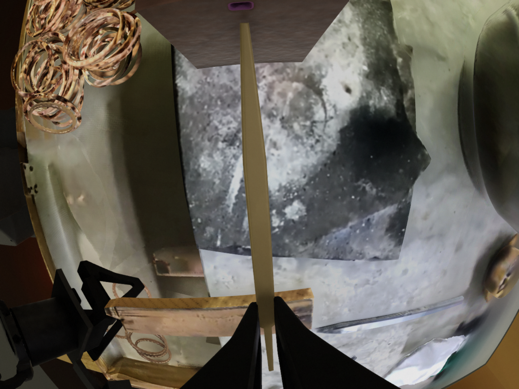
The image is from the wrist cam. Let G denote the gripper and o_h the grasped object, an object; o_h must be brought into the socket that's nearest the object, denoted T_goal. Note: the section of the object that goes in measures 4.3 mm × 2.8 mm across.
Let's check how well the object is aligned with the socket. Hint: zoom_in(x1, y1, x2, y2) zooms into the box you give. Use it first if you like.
zoom_in(160, 0, 290, 130)
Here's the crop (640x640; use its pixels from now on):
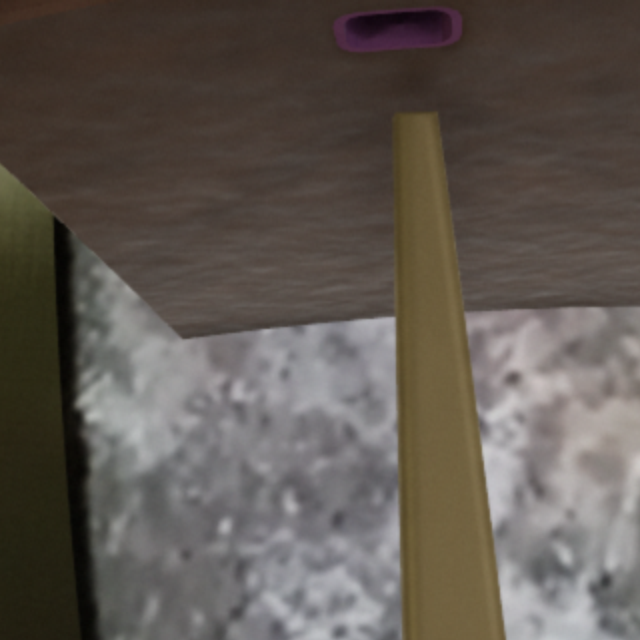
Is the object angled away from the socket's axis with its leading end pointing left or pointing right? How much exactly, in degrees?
left, 1 degree
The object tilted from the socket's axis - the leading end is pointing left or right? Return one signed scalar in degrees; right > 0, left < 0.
-1
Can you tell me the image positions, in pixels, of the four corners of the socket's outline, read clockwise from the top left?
(341, 17), (451, 9), (452, 42), (348, 50)
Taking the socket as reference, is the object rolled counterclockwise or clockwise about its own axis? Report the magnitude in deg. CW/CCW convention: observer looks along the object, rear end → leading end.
clockwise, 11 degrees
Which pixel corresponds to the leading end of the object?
(414, 114)
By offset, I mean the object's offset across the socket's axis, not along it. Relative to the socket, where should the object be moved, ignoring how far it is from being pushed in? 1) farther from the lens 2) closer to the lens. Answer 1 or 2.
2
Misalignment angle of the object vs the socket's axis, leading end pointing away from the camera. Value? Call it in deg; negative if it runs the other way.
-8
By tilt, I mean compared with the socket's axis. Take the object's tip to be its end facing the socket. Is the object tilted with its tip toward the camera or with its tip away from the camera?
It's tilted 8° with its tip toward the camera.
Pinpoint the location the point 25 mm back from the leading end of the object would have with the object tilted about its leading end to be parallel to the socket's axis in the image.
(439, 522)
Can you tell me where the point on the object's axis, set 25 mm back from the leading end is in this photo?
(445, 523)
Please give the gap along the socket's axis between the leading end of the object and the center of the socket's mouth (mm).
1.8 mm
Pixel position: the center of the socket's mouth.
(398, 29)
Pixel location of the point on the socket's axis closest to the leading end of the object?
(399, 57)
